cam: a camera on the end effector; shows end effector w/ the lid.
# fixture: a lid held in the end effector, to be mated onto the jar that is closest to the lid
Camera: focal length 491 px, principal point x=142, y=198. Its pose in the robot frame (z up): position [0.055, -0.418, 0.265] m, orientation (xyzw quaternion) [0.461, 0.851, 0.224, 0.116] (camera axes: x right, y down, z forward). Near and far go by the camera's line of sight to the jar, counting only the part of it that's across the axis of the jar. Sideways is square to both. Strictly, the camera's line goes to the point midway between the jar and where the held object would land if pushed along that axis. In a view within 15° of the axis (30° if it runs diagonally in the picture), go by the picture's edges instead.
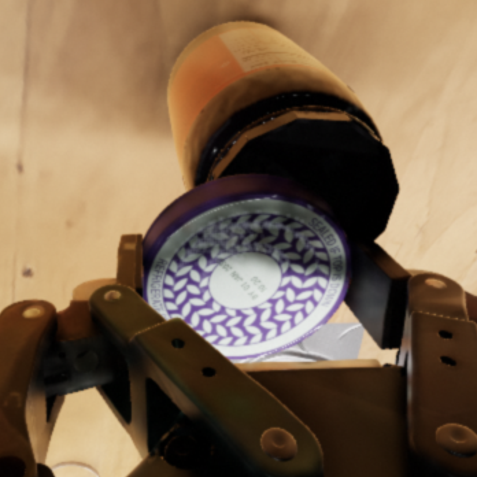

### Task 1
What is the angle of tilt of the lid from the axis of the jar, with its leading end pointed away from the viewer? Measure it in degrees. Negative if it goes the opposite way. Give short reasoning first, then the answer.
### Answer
If it were straight, the lid would be seen about 39° from end-on
It's seen about 39° from end-on
Its back end leans 39 - 39 = 0°
So: 0
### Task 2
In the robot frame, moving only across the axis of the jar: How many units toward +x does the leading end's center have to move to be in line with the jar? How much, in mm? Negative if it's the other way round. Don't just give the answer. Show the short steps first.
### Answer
Move to the right ≈ 25.7 mm, along [-0.86, 0.51, 0.00]
Move away from the viewer ≈ -7.5 mm, along [0.51, 0.86, 0.00]
x: 25.7 × -0.86 + -7.5 × 0.51 = -25.9 mm
So: -25.9
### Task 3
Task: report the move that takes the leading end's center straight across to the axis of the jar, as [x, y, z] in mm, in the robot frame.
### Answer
[-25.9, 6.7, 0.0]
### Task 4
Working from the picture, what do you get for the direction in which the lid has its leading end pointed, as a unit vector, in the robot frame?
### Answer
[0.01, -0.02, -1.00]
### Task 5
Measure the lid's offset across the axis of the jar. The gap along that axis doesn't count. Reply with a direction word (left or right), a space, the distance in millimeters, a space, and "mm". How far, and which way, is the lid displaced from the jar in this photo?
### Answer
left 25.7 mm
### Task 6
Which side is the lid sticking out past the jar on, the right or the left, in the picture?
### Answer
left
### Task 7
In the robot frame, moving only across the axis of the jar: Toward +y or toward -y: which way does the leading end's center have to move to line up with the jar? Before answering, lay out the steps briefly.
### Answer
Move to the right ≈ 25.7 mm, along [-0.86, 0.51, 0.00]
Move away from the viewer ≈ -7.5 mm, along [0.51, 0.86, 0.00]
y: 25.7 × 0.51 + -7.5 × 0.86 = 6.7 mm
So: +y
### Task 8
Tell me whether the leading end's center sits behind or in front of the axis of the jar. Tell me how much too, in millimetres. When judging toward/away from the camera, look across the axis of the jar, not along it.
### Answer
7.5 mm behind
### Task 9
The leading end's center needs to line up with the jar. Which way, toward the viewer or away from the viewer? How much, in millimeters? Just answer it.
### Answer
7.5 mm toward
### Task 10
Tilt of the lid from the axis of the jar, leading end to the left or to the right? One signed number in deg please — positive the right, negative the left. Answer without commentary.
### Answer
-1
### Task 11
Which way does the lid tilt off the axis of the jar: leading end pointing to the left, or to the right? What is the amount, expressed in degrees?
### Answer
1° left
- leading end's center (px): x=239, y=265
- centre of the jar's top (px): x=302, y=206
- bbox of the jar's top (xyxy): [210, 118, 398, 279]
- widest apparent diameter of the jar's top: 193 px
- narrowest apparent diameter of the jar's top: 153 px
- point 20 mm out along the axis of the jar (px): x=323, y=241
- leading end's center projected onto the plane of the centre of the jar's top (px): x=236, y=252
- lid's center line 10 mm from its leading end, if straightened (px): x=245, y=284
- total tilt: 1°
